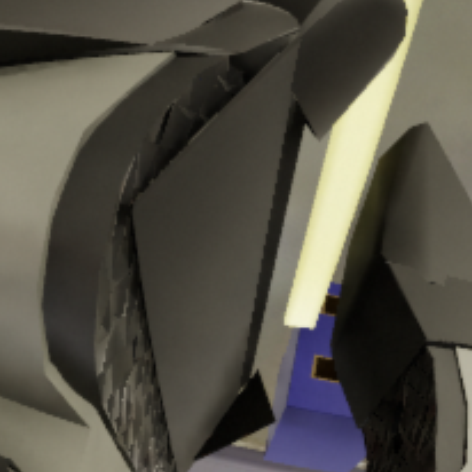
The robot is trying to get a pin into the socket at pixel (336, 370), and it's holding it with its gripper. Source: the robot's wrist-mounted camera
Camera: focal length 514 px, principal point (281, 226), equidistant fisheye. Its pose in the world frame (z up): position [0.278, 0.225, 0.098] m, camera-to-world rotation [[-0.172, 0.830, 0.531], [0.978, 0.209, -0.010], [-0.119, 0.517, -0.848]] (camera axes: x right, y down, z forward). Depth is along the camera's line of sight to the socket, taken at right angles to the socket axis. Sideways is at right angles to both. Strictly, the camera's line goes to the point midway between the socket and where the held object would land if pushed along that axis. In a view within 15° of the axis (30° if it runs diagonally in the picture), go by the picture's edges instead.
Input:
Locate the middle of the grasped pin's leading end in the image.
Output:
(299, 322)
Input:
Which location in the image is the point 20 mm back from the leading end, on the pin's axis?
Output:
(319, 255)
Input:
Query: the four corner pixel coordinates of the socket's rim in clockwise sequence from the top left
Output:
(317, 356), (357, 364), (355, 384), (314, 376)
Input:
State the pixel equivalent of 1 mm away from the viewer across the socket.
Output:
4.9
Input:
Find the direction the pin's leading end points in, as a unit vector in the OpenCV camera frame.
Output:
[-0.13, 0.65, 0.75]
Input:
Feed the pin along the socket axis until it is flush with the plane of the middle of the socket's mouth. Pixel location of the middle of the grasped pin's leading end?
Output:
(297, 328)
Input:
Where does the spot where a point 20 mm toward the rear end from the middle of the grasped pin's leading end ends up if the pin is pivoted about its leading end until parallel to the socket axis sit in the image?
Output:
(319, 258)
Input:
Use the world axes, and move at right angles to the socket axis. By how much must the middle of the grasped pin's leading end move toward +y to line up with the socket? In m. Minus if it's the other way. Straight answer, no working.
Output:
0.0083
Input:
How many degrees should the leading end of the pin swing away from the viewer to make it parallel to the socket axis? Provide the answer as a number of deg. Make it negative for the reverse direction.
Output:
1
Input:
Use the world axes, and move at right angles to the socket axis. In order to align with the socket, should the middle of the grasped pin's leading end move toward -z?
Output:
No
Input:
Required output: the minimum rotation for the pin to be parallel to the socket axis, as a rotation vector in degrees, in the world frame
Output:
[0, 2, 0]
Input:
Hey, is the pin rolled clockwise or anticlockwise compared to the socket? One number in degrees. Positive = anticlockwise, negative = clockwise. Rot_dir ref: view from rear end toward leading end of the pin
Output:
6
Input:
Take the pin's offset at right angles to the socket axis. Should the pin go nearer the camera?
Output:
Yes
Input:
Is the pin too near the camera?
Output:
No
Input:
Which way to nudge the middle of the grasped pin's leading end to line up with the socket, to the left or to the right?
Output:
Right
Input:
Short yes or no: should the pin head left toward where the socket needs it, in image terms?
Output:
No
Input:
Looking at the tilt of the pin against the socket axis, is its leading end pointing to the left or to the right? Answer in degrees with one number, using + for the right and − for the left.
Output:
1
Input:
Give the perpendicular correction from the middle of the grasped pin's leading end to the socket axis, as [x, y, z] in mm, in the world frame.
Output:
[2.1, 8.3, 6.7]
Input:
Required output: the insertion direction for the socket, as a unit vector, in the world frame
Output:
[0.95, 0.00, -0.30]
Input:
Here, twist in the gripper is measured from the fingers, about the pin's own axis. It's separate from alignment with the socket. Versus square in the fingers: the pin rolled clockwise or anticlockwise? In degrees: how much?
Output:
5° anticlockwise
